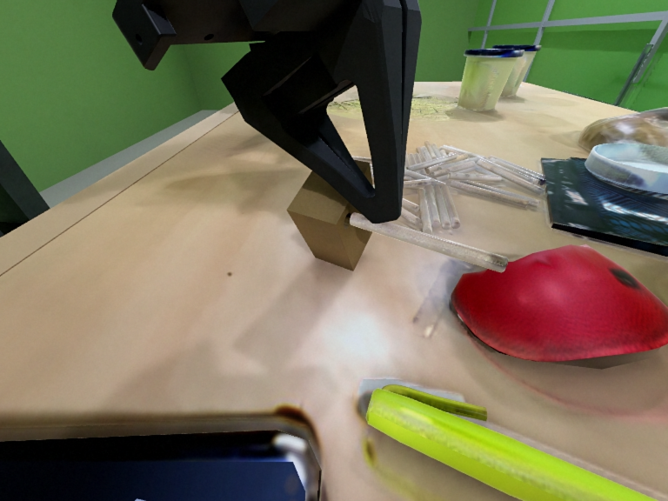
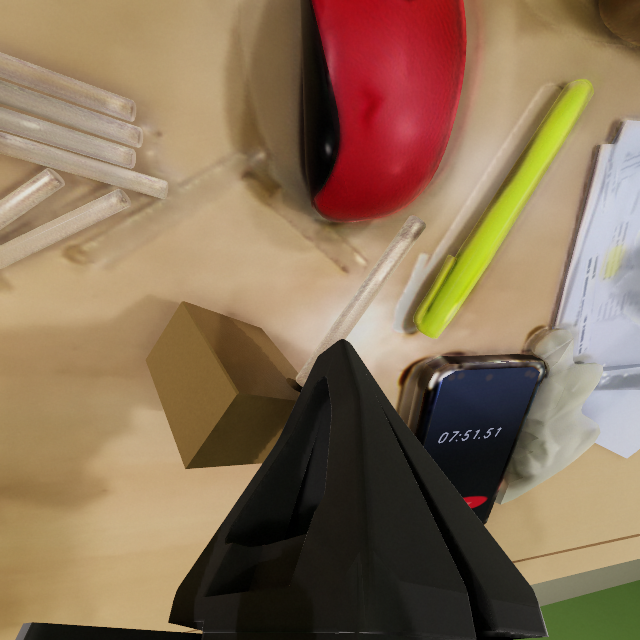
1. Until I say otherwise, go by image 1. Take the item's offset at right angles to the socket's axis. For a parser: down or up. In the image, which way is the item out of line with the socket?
up

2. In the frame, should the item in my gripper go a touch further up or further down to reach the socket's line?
down

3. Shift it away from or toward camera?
Away
